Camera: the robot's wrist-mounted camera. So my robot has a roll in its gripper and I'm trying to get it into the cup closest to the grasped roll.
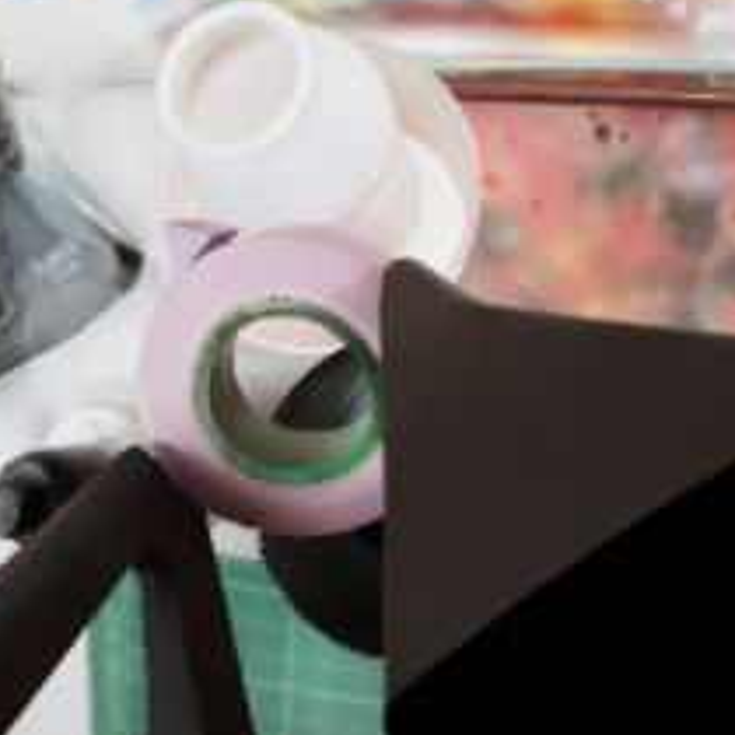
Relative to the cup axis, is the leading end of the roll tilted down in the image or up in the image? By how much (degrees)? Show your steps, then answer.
Leading end at [308, 361]
10 mm back along its center line: [294, 379]
If it were straight, that would be at [290, 362]
The difference has a component of 17.6 px down in the image
At about 7.14 px/mm, that's 17.6 / 7.14 = 2.5 mm
Its back end leans asin(2.5 / 10) = 14° that way, so its leading end points up in the image
Answer: 14° up

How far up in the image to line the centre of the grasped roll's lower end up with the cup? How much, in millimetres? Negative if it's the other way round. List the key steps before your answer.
Leading end at [308, 361], cup at [427, 506]
Gap along the axis ≈ 17.8 mm
Pushed straight in, it lands at [335, 361]
Its miss has a component of 145.8 px up in the image
Scale that way ≈ 5.55 px/mm
Offset = 145.8 / 5.55 = 26.3 mm
Answer: -26.3

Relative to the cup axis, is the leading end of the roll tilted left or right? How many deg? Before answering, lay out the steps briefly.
Leading end at [308, 361]
10 mm back along its center line: [294, 379]
If it were straight, that would be at [290, 362]
The difference has a component of 4.2 px right
At about 6.94 px/mm, that's 4.2 / 6.94 = 0.6 mm
Its back end leans asin(0.6 / 10) = 3° that way, so its leading end points left
Answer: 3° left
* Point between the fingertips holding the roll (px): [282, 396]
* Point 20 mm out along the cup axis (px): [414, 535]
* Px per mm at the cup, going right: 5.7
